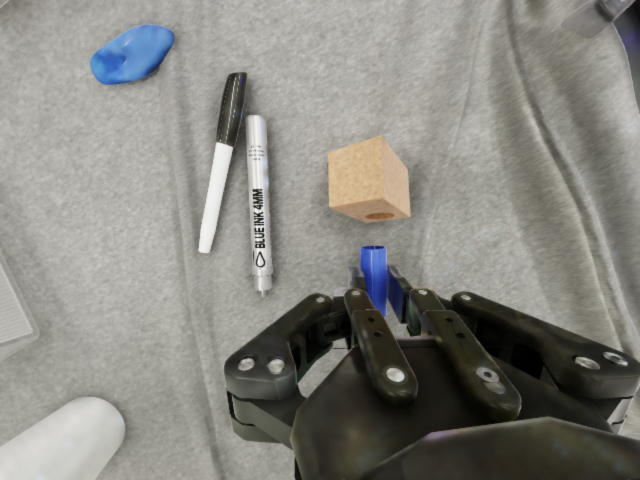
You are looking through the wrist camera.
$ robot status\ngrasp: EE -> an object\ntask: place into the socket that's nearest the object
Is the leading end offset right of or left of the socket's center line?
left
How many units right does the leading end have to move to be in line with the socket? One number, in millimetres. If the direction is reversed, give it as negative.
+4.8
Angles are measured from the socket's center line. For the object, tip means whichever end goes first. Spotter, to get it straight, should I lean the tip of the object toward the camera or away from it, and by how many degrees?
Away from the camera, 14°
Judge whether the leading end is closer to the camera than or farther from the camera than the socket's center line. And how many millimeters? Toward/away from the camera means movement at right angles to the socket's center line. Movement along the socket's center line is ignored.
Unclear from this view: somewhere between 6.0 mm closer and 7.0 mm farther. I'd look again from closer, or from another side.
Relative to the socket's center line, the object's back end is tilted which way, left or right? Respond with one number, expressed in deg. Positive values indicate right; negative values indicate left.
-1
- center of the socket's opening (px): (379, 216)
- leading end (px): (373, 247)
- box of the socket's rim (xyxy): [364, 212, 394, 219]
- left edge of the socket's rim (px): (364, 217)
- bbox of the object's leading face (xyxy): [360, 245, 386, 249]
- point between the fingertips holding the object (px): (372, 278)
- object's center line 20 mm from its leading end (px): (373, 276)
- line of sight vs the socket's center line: 77°
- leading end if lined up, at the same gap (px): (380, 246)
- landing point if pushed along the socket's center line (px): (371, 217)
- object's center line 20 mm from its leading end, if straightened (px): (374, 277)
